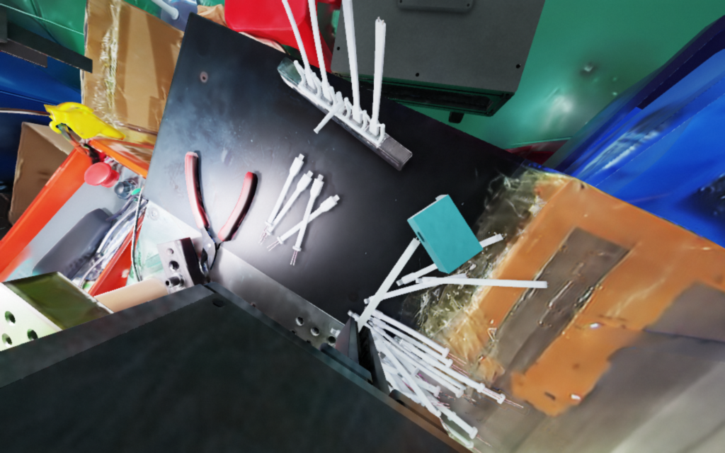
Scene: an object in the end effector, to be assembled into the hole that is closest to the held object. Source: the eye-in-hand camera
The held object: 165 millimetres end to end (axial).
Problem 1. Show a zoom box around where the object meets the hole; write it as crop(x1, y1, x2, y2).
crop(360, 190, 460, 290)
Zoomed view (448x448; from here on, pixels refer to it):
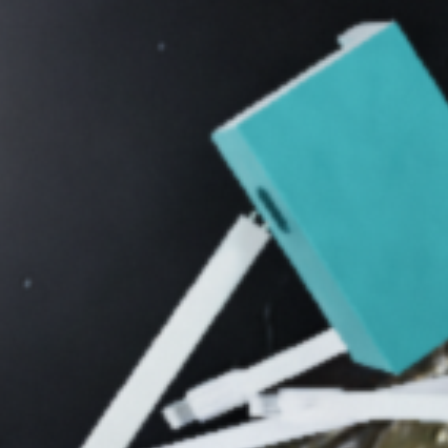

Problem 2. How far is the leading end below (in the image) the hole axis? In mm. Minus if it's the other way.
-0.3

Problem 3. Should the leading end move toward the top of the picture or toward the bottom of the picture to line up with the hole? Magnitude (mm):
Down, 0.3 mm

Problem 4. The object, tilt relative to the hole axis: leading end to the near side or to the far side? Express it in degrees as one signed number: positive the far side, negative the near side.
-7

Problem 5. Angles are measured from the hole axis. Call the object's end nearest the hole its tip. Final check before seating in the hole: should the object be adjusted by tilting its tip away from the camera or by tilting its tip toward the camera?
It should be adjusted by tilting its tip 7° away from the camera.

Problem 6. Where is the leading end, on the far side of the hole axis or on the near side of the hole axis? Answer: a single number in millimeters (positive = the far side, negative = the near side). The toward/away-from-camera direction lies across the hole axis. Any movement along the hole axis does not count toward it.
-4.6

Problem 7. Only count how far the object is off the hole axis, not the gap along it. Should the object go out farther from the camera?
Yes

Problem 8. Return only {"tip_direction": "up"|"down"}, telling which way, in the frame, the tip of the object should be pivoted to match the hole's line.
{"tip_direction": "down"}

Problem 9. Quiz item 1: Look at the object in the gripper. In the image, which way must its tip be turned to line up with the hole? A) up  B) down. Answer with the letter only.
B
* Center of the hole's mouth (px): (273, 210)
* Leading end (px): (261, 216)
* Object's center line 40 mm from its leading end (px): (146, 393)
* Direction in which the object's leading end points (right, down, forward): [0.56, -0.83, 0.08]
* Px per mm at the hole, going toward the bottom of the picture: 5.2
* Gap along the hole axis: 4.0 mm
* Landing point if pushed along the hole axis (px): (278, 205)
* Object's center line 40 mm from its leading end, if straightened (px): (88, 332)
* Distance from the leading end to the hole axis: 4.6 mm
